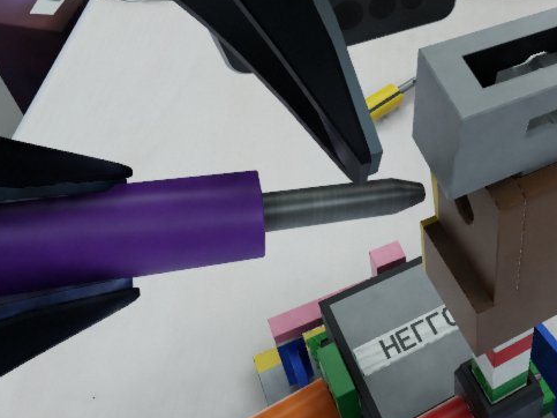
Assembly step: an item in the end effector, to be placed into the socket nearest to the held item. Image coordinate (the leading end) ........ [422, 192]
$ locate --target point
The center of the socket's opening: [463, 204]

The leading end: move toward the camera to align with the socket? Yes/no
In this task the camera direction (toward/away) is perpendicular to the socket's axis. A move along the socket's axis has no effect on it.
no
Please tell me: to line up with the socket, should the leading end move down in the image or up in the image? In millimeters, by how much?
down, 5.4 mm
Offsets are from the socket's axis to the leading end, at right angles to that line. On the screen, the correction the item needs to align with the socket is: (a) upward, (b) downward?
(b) downward
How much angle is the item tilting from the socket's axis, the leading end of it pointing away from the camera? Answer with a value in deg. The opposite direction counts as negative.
3.6
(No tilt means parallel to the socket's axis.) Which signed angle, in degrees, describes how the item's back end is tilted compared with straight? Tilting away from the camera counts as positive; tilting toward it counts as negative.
-3.6°
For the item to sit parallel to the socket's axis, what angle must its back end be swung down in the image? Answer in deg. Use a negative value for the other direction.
14.0
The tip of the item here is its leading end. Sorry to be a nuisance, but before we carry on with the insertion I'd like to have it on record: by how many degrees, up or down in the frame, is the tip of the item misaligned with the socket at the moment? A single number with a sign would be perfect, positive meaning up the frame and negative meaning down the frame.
-14.0°
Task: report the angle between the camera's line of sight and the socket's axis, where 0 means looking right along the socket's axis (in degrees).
72.4°
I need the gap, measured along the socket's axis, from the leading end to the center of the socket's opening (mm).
7.6 mm
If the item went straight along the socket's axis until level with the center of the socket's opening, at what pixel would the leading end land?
[457, 178]
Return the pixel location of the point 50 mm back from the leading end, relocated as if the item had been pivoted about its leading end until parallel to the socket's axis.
[146, 303]
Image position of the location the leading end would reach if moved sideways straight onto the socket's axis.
[429, 218]
